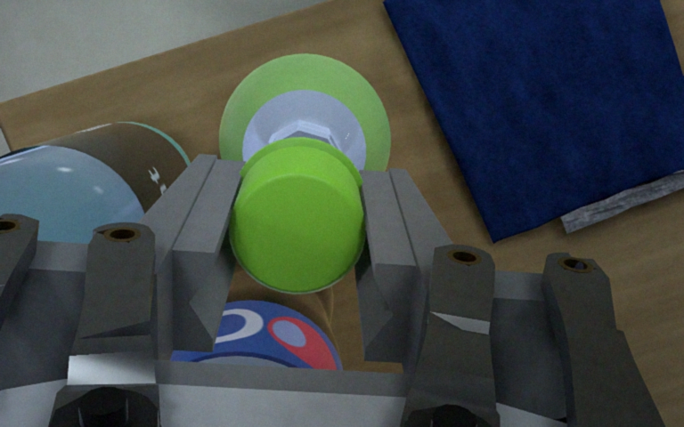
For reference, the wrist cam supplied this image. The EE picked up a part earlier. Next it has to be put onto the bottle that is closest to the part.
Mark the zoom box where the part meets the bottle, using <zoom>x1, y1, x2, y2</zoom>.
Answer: <zoom>160, 90, 400, 330</zoom>
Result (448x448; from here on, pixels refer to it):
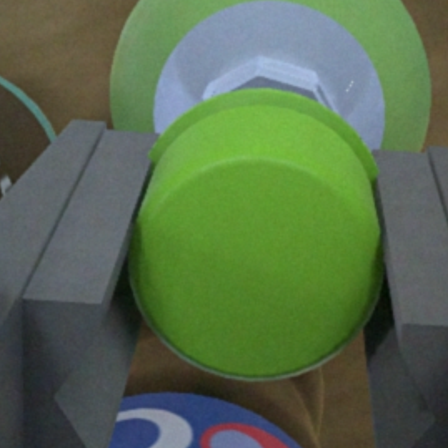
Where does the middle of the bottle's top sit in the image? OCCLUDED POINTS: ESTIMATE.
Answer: [267, 147]
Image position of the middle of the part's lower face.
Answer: [261, 209]
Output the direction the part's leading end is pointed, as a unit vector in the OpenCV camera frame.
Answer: [-0.03, -0.34, 0.94]
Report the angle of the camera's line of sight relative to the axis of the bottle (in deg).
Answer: 9°
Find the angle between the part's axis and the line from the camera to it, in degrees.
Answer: 19°
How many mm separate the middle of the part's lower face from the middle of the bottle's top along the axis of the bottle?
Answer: Can't tell exactly from nearly end-on: about 32 to 54 mm. A side view would help.
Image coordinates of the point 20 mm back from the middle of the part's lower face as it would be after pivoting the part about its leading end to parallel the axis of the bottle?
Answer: [258, 243]
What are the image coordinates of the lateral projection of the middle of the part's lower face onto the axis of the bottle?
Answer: [263, 197]
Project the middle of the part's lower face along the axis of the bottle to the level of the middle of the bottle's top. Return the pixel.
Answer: [265, 157]
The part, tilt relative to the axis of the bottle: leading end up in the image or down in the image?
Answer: up
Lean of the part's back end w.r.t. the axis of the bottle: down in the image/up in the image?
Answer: down
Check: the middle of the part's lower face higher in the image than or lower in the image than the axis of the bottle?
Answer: lower
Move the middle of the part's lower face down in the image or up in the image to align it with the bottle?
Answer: up
